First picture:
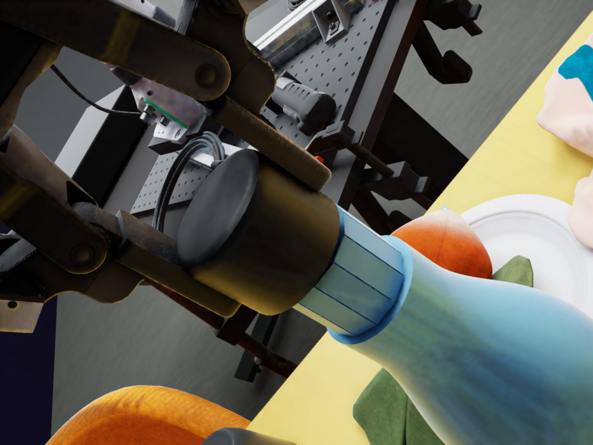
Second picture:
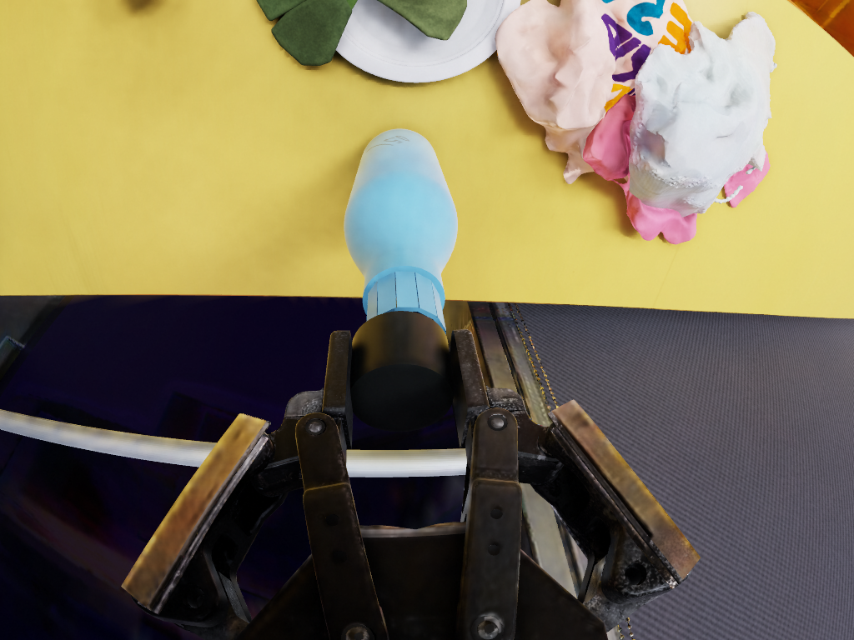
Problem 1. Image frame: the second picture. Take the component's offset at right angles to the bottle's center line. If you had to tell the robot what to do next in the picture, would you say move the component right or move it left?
I'd say move it right.

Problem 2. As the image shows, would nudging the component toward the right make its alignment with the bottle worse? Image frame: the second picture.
No

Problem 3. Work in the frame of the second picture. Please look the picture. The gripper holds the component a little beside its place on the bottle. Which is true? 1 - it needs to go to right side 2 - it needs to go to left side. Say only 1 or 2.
1

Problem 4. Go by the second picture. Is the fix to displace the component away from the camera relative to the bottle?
No

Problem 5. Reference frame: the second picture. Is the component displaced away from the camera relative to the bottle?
Yes

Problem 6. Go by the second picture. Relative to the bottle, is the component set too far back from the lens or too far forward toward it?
Too far back from the lens, 1.8 mm.
